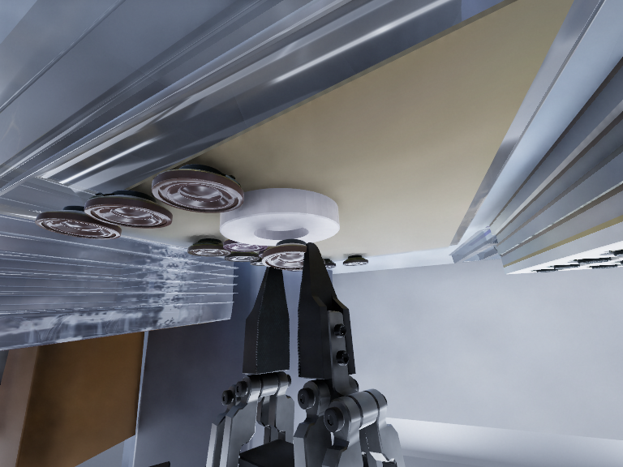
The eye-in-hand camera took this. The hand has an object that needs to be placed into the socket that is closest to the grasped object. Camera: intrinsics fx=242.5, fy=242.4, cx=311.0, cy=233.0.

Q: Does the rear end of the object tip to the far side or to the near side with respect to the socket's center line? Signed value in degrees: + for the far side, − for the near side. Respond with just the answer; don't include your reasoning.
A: -9
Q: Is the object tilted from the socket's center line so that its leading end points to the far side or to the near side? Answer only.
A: far side
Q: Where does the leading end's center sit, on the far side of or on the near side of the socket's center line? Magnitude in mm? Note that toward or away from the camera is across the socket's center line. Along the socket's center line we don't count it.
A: Unclear from this view: probably between 10.0 mm to the near side and 0.0 mm. I'd look again from closer, or from another side.
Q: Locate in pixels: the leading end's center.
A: [291, 244]
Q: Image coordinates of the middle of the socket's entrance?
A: [281, 233]
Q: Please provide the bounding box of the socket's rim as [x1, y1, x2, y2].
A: [253, 225, 308, 240]
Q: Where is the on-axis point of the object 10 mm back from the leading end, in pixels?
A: [291, 261]
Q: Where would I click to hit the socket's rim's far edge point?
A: [282, 240]
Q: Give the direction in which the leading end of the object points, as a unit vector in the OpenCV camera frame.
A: [-0.04, -0.91, 0.42]
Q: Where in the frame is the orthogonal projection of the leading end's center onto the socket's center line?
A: [281, 246]
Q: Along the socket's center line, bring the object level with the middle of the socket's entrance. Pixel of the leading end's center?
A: [291, 230]
